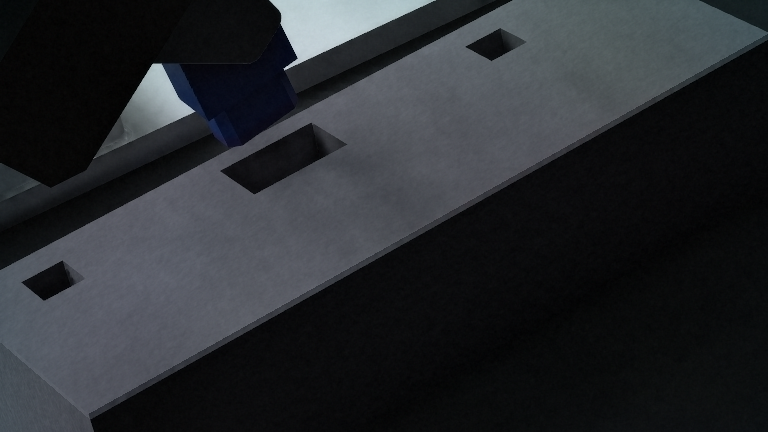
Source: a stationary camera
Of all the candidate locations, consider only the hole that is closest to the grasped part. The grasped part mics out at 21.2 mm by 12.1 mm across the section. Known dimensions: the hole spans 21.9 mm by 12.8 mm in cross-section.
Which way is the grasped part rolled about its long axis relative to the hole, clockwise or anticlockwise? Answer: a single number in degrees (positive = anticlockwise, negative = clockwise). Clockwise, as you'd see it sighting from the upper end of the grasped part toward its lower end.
-3
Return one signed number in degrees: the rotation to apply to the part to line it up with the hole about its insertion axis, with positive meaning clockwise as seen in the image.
-3
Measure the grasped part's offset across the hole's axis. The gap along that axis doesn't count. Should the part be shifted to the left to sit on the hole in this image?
No
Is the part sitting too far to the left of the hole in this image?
Yes
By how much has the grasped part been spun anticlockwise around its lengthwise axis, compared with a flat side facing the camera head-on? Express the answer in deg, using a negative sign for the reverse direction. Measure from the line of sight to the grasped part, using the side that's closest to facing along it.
+16
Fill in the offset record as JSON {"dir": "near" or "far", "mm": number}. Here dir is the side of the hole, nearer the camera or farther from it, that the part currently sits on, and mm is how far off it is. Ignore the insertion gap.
{"dir": "far", "mm": 2.2}
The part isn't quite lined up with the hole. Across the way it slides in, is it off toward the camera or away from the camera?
away
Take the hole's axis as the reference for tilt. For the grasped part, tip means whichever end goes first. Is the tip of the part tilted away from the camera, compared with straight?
Yes
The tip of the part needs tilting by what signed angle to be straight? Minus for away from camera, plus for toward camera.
+4°
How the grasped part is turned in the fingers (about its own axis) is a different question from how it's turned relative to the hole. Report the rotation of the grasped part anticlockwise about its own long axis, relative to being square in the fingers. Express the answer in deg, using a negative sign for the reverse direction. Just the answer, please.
+1
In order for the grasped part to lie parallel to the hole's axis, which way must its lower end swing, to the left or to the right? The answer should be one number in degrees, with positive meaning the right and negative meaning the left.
-10
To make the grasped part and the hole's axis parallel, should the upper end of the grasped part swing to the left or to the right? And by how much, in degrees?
Right, 10°
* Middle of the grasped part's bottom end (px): (258, 119)
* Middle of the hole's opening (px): (283, 157)
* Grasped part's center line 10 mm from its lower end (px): (239, 80)
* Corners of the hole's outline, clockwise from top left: (219, 171), (311, 122), (347, 144), (254, 194)
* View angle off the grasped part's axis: 57°
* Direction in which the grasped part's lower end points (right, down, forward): [0.35, 0.73, 0.59]
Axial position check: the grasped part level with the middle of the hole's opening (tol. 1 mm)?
No
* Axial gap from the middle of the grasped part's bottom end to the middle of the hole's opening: 8.3 mm
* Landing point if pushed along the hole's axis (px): (268, 155)
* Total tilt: 11°
